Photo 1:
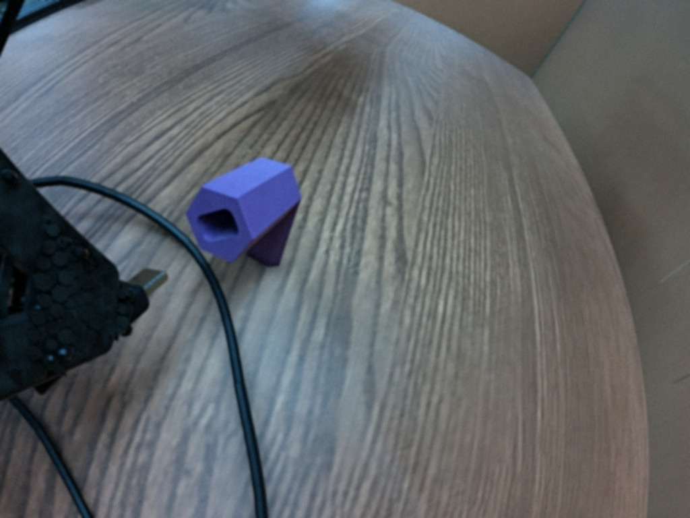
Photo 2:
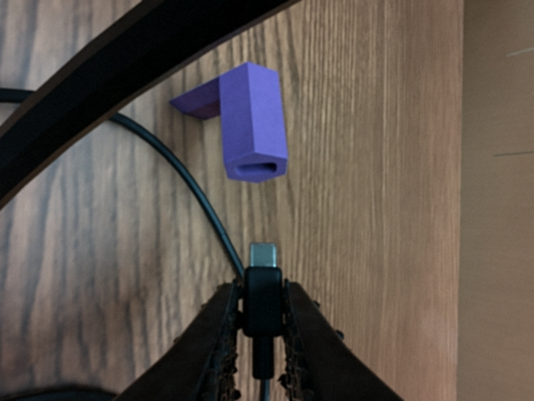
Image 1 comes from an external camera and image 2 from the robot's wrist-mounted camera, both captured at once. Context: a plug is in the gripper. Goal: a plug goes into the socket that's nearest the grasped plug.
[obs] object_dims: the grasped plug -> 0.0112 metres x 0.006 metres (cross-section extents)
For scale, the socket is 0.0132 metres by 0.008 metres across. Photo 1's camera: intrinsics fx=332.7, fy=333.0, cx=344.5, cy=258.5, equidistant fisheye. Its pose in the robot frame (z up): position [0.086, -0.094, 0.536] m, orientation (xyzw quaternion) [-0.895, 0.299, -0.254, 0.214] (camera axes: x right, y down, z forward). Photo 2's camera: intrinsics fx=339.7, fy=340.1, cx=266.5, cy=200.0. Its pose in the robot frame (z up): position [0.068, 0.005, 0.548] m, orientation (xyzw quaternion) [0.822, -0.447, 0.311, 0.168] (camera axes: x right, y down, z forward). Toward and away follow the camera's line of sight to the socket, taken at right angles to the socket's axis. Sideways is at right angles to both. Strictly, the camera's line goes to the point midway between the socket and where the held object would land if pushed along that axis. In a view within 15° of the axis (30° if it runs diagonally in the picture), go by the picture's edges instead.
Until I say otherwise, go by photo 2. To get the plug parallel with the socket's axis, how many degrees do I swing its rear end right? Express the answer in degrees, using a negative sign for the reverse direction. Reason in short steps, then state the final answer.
Leading end at [262, 242]
30 mm back along its center line: [263, 353]
If it were straight, that would be at [271, 353]
The difference has a component of 8.6 px left
At about 3.77 px/mm, that's 8.6 / 3.77 = 2.3 mm
Its rear end leans asin(2.3 / 30) = 4° that way, so its leading end points right
Answer: 4
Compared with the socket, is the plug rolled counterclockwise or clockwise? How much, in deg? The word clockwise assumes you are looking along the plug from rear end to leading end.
Clockwise, 11°
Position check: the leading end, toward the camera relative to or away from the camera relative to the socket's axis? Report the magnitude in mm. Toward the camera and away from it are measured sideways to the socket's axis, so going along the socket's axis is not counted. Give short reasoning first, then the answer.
Photo 2: leading end at [262, 242], socket at [256, 169]
Photo 1: leading end at [157, 272], socket at [216, 225]
Let g be the gap along the axis, d the offset away from photo 2's camera, and s the offset to the right in photo 2
s ≈ 0.0 mm
In photo 2 it looks 21.6 mm out along the axis: 0.9 g + 0.44 d = 21.6
In photo 1 it looks 0.5 mm across the axis (down is positive): 0.96 d + 0.27 s = 0.5
Solving: g = 23.7 mm, d = 0.5 mm
Answer: Away, 0.5 mm
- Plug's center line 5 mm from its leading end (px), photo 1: [141, 285]
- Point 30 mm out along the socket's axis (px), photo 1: [137, 285]
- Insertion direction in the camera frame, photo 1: [0.26, -0.47, 0.84]
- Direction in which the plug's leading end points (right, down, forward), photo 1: [0.33, -0.49, 0.80]
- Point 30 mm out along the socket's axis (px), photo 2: [264, 263]
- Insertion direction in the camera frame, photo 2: [-0.09, -0.93, 0.35]
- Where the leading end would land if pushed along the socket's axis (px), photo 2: [256, 169]
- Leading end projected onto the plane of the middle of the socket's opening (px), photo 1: [217, 227]
